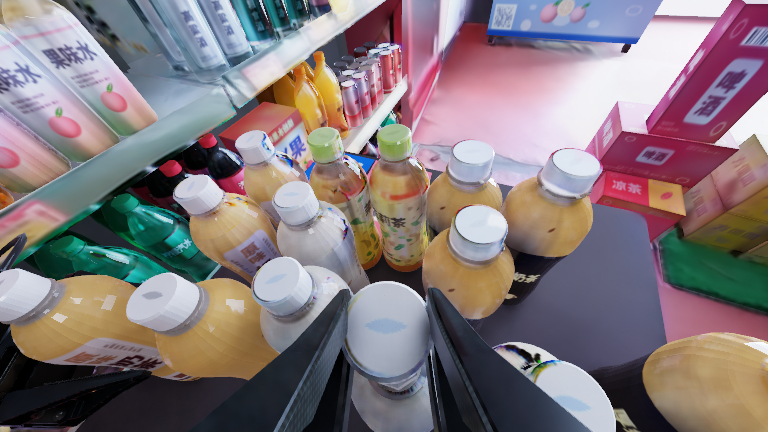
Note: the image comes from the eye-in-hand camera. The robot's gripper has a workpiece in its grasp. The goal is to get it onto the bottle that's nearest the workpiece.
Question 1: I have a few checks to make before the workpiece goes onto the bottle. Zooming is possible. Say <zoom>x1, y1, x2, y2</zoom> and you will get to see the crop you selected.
<zoom>320, 262, 490, 432</zoom>
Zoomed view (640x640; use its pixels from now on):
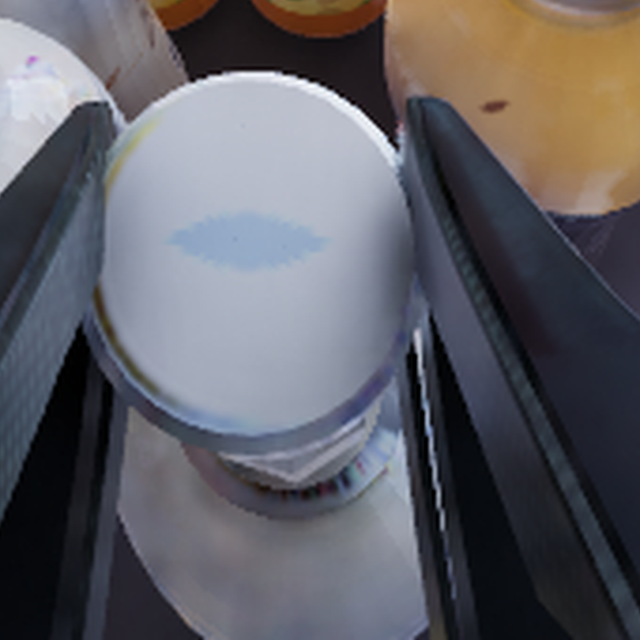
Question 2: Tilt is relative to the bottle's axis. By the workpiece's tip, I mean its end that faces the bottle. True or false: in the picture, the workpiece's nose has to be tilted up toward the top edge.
False
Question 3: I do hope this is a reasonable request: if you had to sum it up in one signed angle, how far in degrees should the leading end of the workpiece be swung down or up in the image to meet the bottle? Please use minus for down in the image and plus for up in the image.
-4°
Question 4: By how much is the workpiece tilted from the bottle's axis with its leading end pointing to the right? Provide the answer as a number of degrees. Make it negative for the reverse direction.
0
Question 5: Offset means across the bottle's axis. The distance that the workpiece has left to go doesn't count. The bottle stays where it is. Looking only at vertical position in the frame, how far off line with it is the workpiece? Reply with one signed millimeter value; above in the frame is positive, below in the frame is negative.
+1.5 mm
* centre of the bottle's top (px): [280, 349]
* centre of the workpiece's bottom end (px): [259, 276]
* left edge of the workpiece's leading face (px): [107, 279]
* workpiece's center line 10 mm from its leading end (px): [253, 258]
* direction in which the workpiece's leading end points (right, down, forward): [0.07, 0.55, 0.83]
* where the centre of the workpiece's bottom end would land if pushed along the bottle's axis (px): [275, 336]
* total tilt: 4°
